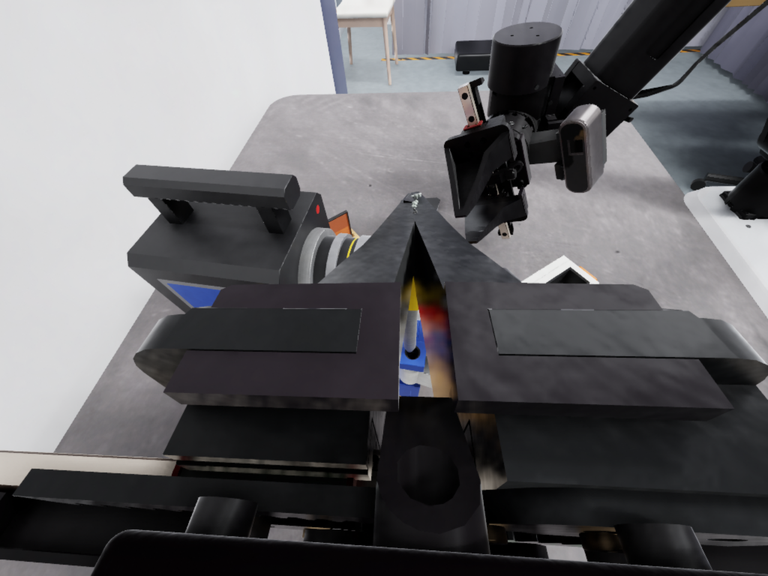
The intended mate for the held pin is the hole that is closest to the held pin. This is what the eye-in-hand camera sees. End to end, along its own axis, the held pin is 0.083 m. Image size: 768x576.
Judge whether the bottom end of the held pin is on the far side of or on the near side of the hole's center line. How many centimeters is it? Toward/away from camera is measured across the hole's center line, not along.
near side, 0.04 cm
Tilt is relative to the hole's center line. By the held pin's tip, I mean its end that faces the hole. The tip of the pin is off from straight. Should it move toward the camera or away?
away
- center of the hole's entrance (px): [412, 352]
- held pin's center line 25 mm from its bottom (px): [410, 327]
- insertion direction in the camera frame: [0.05, 0.56, 0.82]
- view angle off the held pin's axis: 26°
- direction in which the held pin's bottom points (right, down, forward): [0.06, 0.61, 0.79]
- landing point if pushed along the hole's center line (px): [409, 352]
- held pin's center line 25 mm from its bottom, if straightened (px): [410, 329]
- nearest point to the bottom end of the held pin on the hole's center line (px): [412, 348]
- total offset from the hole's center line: 0.19 cm
